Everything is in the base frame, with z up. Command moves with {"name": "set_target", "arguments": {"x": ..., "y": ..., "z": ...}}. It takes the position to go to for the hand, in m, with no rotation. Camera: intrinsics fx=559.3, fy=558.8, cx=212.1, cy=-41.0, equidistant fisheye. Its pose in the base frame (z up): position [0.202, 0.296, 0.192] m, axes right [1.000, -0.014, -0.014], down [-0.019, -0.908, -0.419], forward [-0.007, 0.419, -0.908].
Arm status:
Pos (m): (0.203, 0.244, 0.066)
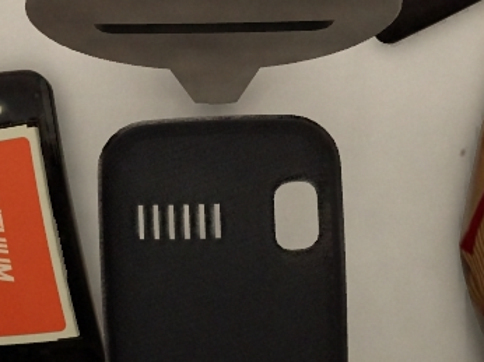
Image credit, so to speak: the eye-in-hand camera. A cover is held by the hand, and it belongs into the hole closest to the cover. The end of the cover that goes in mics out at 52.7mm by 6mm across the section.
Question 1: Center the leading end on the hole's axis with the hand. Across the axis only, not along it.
{"name": "set_target", "arguments": {"x": 0.203, "y": 0.244, "z": 0.068}}

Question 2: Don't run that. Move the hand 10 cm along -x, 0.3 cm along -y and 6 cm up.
{"name": "set_target", "arguments": {"x": 0.103, "y": 0.241, "z": 0.126}}
